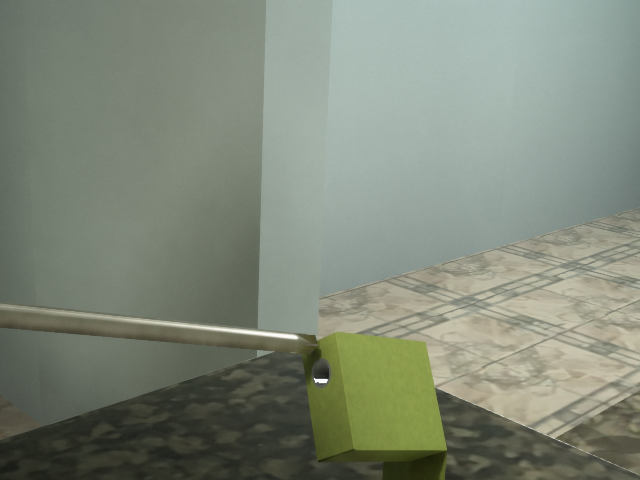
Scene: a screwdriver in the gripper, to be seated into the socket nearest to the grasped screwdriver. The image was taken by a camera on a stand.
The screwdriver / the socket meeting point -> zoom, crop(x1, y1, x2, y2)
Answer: crop(240, 290, 370, 420)
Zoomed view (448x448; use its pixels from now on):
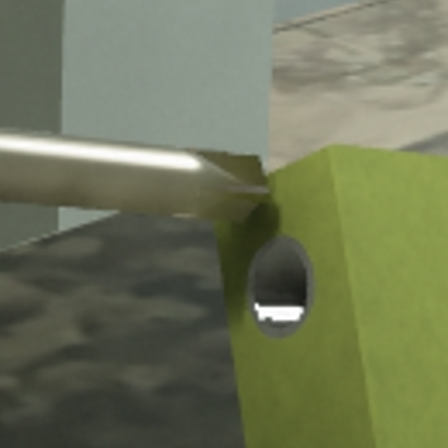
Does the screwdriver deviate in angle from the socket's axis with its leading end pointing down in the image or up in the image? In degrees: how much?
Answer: 0°
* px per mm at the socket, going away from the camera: 8.1
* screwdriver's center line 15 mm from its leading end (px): [120, 176]
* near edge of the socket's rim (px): [308, 290]
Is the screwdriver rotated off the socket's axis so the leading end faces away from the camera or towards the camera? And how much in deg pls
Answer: 1° away
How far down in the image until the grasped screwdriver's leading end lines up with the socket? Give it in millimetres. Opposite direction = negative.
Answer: 7.8
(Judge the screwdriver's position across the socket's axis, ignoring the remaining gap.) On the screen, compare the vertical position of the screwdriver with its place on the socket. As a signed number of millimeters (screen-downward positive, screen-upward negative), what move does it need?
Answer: +7.8 mm
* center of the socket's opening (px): [280, 287]
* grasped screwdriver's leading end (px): [260, 189]
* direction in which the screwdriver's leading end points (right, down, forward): [0.74, 0.15, 0.66]
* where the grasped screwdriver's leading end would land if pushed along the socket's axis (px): [268, 190]
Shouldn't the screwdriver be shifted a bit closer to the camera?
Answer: Yes
